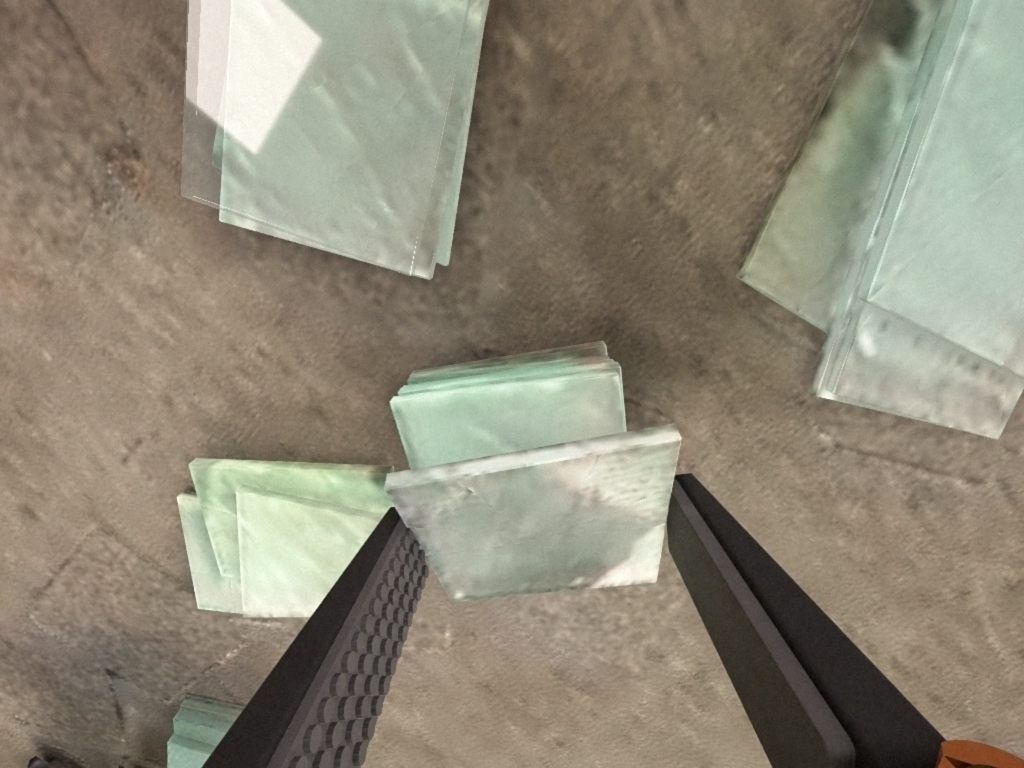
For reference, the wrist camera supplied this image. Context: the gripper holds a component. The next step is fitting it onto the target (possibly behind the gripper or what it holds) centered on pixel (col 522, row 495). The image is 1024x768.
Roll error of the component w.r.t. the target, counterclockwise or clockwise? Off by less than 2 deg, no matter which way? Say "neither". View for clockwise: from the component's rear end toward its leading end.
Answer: neither
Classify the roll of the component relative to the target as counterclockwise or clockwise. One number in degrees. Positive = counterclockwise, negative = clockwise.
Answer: -1
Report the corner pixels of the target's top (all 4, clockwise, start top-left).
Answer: [388, 402], [620, 368], [637, 575], [444, 596]
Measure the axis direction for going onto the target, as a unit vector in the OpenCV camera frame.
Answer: [0.02, -0.36, 0.93]
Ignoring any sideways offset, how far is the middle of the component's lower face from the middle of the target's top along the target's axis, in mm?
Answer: 13 mm
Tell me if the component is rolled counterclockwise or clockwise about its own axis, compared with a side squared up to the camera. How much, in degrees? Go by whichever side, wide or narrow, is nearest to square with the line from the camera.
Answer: 4 deg counterclockwise
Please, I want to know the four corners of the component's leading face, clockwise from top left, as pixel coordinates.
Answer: [378, 462], [675, 425], [654, 572], [452, 592]
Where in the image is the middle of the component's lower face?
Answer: [540, 526]
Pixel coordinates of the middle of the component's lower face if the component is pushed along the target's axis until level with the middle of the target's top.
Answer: [538, 495]
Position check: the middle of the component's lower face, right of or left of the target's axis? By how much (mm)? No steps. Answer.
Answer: 5 mm right
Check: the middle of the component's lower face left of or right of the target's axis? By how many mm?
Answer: 5 mm right
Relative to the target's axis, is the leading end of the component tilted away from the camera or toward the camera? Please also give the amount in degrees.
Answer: 20 deg toward
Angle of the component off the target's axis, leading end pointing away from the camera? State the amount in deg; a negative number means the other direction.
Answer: -20
